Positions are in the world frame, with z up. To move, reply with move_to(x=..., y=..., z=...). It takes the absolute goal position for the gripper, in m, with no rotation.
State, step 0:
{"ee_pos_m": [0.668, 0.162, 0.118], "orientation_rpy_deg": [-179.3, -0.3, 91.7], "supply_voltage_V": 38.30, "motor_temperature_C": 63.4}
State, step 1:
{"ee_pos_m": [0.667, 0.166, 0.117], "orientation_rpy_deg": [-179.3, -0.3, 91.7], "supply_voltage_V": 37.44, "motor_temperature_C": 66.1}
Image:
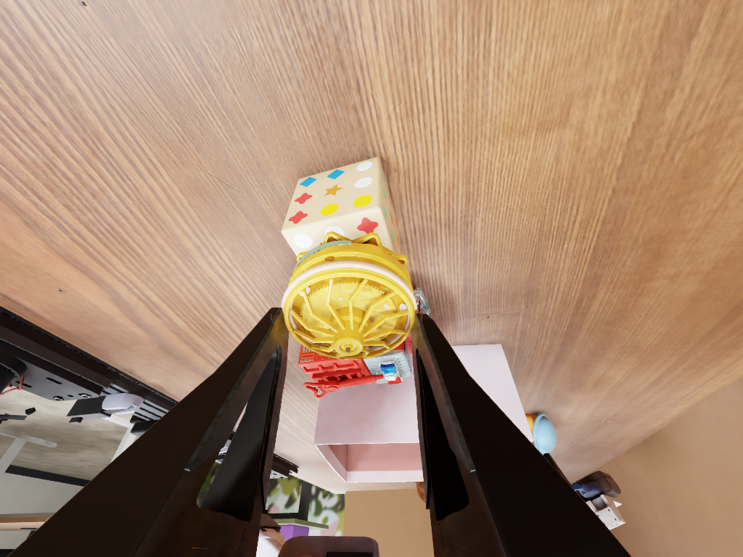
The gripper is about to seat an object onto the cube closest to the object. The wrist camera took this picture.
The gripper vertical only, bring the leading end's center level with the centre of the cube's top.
move_to(x=0.667, y=0.166, z=0.093)
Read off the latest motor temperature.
66.1 C
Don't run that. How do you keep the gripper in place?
move_to(x=0.667, y=0.166, z=0.117)
